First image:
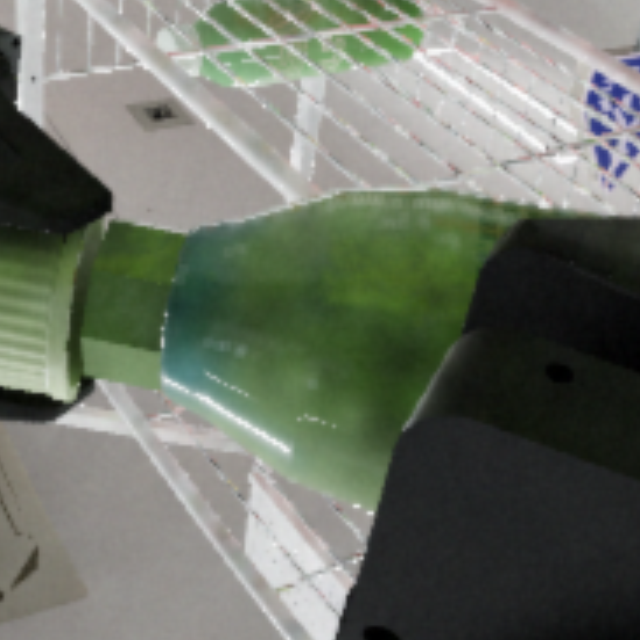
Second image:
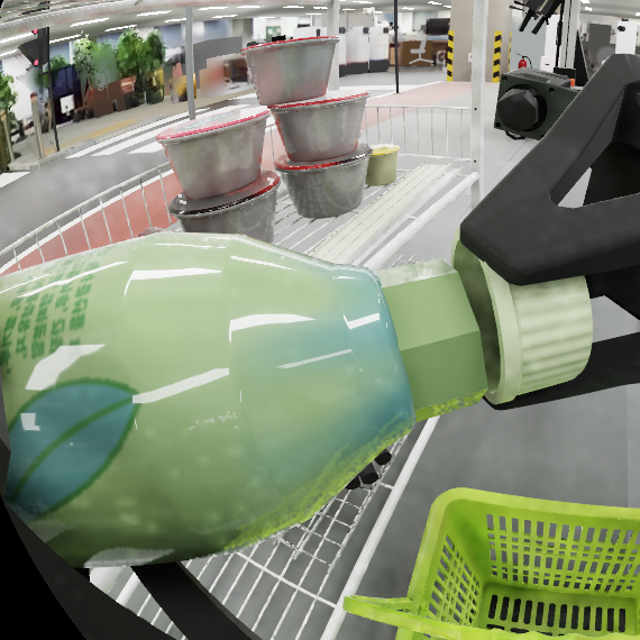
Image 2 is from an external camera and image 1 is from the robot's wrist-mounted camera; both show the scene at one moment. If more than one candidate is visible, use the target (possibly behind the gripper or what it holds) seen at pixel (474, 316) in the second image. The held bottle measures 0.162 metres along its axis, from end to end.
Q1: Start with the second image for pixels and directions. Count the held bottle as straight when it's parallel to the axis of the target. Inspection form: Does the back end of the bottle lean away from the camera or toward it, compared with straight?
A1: The back end leans 3.6° toward the camera.
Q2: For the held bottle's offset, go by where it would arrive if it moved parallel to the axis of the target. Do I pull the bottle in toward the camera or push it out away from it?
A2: Pull it in toward the camera, 1.2 mm.
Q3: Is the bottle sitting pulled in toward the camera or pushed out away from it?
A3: Pushed out away from the camera, 1.2 mm.
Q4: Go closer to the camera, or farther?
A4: Closer.
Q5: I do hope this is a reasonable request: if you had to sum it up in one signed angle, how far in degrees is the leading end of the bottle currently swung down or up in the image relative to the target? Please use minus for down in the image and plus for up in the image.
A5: +2.8°
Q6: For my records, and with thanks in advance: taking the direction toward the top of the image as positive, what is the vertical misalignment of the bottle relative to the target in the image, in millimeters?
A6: -2.1 mm
